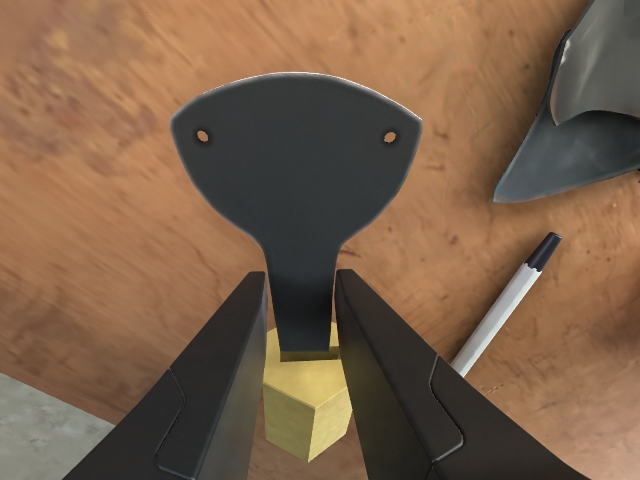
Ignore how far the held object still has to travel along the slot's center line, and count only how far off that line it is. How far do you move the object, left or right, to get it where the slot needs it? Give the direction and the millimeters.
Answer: 2.0 mm right
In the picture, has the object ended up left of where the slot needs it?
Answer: Yes
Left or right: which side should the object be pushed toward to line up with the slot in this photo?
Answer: right
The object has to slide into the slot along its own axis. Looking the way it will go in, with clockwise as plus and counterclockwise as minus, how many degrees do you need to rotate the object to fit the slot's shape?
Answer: -6°
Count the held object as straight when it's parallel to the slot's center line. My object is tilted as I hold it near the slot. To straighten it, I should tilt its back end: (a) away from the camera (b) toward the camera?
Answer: b
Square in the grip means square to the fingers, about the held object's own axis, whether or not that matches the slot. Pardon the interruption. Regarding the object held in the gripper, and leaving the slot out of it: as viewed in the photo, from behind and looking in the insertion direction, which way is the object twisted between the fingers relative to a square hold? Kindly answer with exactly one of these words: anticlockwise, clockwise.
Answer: clockwise
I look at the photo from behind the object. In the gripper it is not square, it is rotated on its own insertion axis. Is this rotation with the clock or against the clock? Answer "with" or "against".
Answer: with
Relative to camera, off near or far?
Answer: Near
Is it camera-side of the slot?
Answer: Yes.
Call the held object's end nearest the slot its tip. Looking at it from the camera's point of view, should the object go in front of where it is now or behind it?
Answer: behind
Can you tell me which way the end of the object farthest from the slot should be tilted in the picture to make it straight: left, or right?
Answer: Right
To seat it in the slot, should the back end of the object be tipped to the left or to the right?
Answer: right
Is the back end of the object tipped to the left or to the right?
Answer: left
